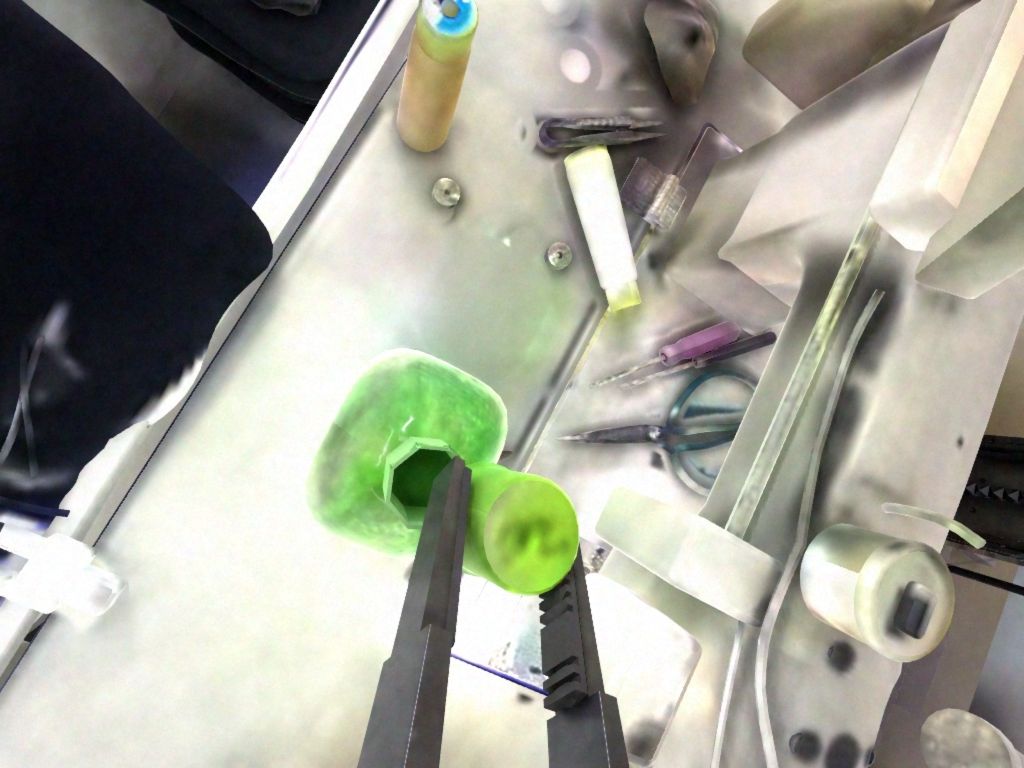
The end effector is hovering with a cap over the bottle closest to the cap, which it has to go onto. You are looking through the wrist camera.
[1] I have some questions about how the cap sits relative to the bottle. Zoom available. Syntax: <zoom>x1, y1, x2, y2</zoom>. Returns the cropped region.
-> <zoom>340, 360, 640, 660</zoom>
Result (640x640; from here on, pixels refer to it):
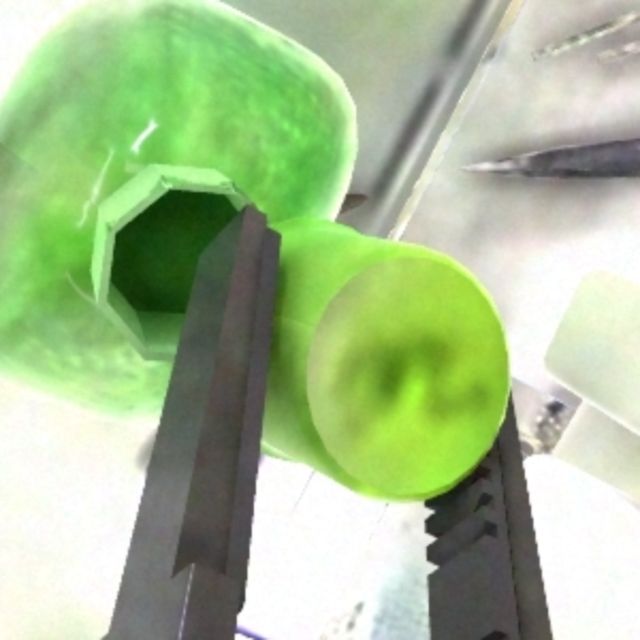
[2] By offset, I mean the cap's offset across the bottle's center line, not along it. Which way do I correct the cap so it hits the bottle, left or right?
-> left
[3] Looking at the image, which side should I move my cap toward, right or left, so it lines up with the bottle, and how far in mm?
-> Left, 16.8 mm
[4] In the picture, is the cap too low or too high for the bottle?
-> It's too low in the picture.
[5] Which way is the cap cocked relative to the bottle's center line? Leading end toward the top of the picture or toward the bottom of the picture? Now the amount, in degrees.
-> Down, 9 deg
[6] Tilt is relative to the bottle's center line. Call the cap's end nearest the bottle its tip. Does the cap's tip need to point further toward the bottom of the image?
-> No
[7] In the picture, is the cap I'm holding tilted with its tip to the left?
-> Yes
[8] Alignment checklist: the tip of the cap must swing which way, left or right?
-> right
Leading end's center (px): [305, 335]
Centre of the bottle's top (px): [194, 272]
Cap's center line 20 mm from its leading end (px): [362, 346]
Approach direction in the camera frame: [-0.29, 0.00, 0.96]
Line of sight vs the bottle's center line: 14 deg
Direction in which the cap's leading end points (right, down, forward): [-0.46, 0.16, 0.87]
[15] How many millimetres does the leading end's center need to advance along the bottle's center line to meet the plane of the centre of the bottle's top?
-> Can't tell exactly when looking along the axis: roughly 0 to 14 mm. A look from the side would settle it.
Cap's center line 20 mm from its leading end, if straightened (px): [338, 372]
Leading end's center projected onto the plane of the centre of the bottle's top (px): [296, 325]
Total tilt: 14 deg
